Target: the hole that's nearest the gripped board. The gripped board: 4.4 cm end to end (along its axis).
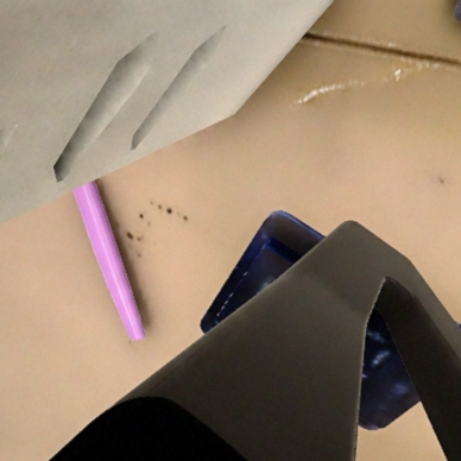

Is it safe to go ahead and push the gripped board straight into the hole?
No. Swing the gripped board's back end 15 degrees to the left and 4 degrees away from the viewer, pivoting on its leading end. Shift the gripped board 2.7 mm to the right. Then push it straight in.
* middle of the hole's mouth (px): (102, 116)
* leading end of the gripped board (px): (230, 273)
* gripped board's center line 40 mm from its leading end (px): (409, 383)
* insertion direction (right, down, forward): [-0.67, -0.72, -0.18]
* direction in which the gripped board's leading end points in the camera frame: [-0.84, -0.53, -0.13]
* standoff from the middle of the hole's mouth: 34.1 mm
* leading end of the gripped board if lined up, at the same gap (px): (241, 263)
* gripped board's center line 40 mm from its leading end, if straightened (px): (371, 420)
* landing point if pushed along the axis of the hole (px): (89, 126)
